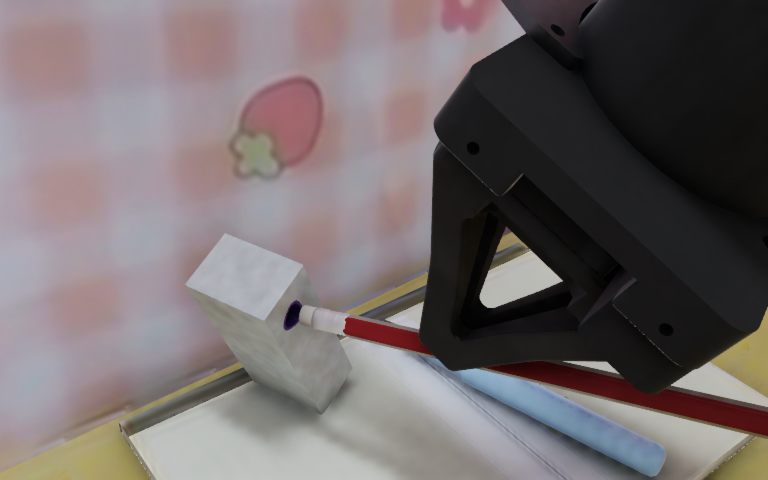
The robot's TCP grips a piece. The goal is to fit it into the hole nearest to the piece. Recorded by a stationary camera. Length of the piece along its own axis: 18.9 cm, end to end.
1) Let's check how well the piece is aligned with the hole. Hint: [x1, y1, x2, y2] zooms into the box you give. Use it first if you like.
[250, 270, 380, 400]
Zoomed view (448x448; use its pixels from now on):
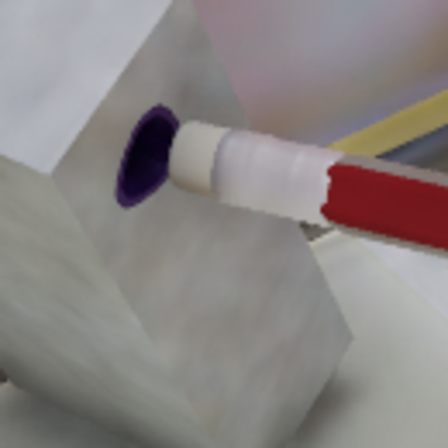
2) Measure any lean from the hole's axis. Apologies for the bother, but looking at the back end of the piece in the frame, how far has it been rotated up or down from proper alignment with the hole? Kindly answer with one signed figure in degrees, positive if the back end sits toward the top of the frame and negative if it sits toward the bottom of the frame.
+8°
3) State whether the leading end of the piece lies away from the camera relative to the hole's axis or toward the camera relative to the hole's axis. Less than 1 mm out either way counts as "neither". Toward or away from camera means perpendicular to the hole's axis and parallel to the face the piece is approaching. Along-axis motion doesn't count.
away
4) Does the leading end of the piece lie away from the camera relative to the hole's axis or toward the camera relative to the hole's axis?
away
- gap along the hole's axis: 3 mm
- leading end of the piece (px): (185, 154)
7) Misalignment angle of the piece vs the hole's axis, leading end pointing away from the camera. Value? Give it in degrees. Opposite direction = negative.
9
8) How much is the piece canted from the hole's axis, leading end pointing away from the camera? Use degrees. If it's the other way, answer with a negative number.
9
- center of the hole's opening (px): (149, 156)
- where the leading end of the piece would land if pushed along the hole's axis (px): (163, 144)
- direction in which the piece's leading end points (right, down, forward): [-0.83, -0.13, 0.54]
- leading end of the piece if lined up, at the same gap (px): (171, 166)
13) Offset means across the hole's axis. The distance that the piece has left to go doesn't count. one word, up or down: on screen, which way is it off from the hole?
up
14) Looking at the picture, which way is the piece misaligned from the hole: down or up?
Up
